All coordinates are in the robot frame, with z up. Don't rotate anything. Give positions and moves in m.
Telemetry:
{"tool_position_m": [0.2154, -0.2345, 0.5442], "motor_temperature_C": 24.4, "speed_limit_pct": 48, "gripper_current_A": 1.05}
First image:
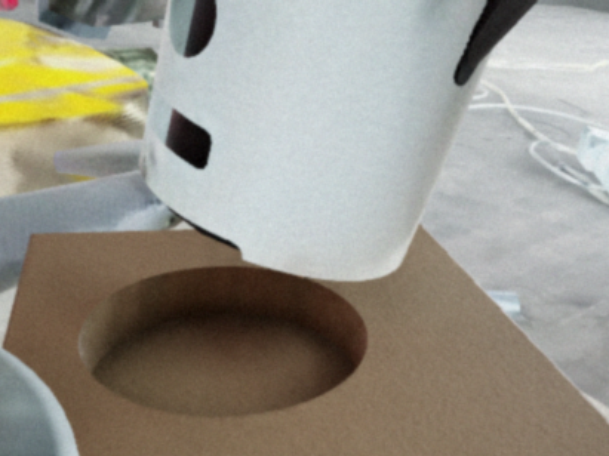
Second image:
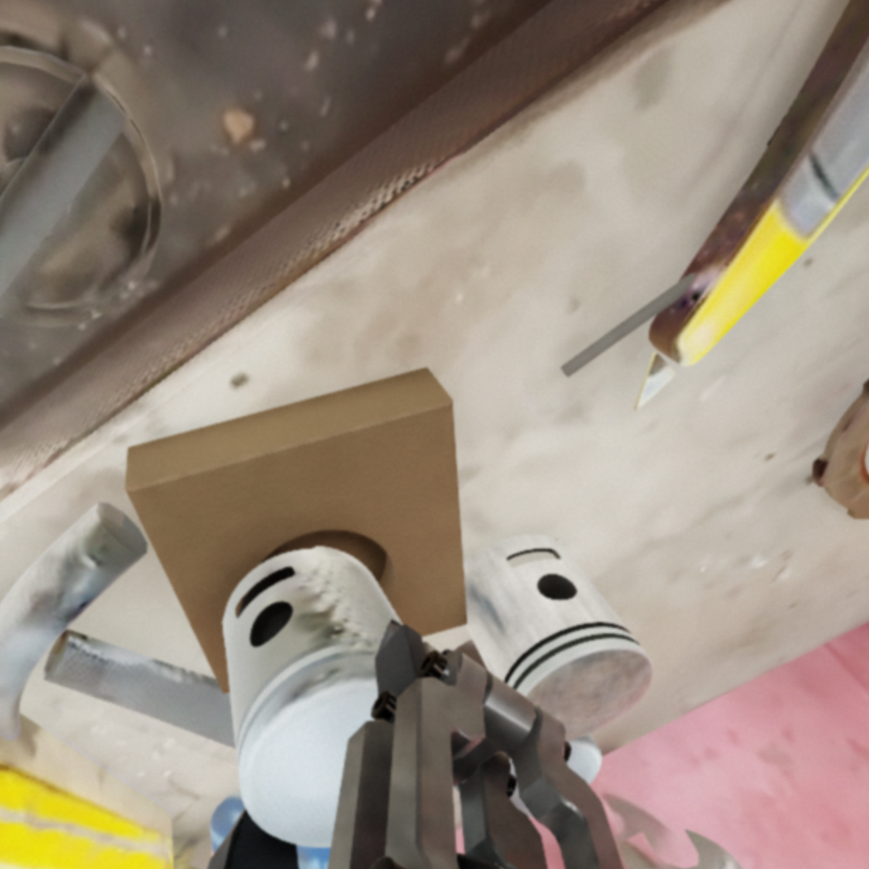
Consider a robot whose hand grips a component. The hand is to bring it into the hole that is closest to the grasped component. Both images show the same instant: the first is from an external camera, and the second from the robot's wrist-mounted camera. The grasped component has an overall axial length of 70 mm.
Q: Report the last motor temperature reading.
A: 24.4 C
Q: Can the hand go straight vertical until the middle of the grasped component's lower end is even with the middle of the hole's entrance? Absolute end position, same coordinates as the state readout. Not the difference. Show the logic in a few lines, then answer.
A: Now at [0.2154, -0.2345, 0.5442]
Move by [0.0000, 0.0000, -0.0221]
x: 0.2154 + 0.0000 = 0.2154
y: -0.2345 + 0.0000 = -0.2345
z: 0.5442 - 0.0221 = 0.5221
Final answer: [0.2154, -0.2345, 0.5221]
